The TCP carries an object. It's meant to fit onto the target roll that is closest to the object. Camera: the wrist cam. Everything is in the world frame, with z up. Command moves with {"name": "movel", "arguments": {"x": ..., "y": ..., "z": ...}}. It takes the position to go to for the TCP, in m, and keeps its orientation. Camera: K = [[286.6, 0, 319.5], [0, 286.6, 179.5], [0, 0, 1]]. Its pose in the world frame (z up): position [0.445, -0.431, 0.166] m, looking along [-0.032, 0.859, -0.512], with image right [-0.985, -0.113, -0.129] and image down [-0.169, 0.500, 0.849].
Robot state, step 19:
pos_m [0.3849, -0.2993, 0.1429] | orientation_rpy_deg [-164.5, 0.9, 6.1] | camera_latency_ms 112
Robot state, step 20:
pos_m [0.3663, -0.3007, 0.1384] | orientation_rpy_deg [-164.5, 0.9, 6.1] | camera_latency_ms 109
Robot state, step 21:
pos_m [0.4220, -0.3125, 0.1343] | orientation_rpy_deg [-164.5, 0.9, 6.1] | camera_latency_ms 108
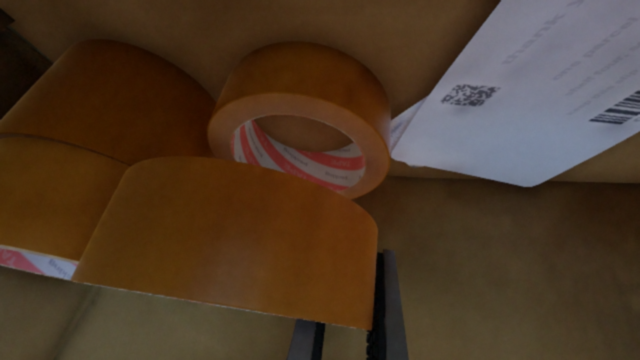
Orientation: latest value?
[-164.5, 0.9, 6.1]
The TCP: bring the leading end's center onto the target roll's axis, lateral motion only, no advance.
{"name": "movel", "arguments": {"x": 0.4110, "y": -0.2951, "z": 0.1343}}
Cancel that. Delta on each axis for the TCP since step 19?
[0.0371, -0.0132, -0.0086]
